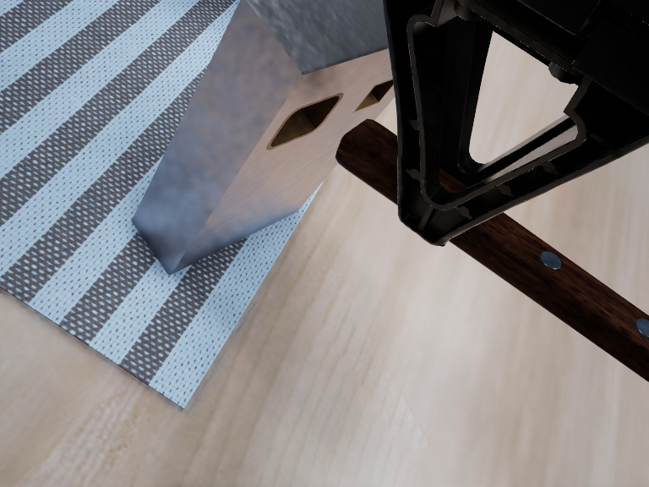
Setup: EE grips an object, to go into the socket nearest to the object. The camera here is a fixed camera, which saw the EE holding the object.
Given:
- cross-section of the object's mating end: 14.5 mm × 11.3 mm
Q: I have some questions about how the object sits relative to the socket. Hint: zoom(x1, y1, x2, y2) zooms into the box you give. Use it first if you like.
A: zoom(220, 10, 410, 200)
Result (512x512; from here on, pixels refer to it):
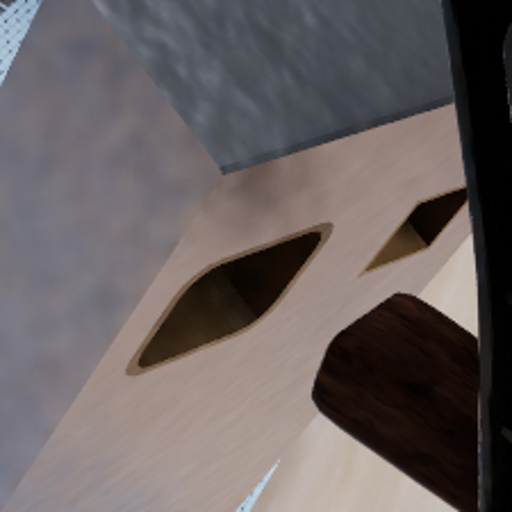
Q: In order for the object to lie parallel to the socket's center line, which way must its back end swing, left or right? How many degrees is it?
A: Left, 16.5°
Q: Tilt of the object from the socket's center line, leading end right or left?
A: Left
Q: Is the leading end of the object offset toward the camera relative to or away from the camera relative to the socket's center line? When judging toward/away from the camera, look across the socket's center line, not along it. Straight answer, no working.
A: Away
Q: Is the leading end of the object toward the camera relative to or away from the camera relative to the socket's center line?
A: Away
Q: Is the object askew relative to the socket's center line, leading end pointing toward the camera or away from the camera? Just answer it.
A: Away
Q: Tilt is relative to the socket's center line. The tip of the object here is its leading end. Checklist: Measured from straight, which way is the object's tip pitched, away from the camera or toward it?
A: The tip is pitched 3.9° away from the camera.
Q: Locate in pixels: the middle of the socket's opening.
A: (230, 299)
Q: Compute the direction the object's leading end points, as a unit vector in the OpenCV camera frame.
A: [-0.78, -0.59, 0.23]
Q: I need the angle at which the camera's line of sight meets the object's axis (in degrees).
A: 73.2°
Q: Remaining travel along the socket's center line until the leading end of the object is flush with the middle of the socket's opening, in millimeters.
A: 10.1 mm
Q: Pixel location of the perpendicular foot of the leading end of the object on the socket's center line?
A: (288, 376)
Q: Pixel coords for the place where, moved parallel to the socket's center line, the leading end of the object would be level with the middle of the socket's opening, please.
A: (293, 266)
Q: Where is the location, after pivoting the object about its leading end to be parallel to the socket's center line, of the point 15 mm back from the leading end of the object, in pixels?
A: (437, 455)
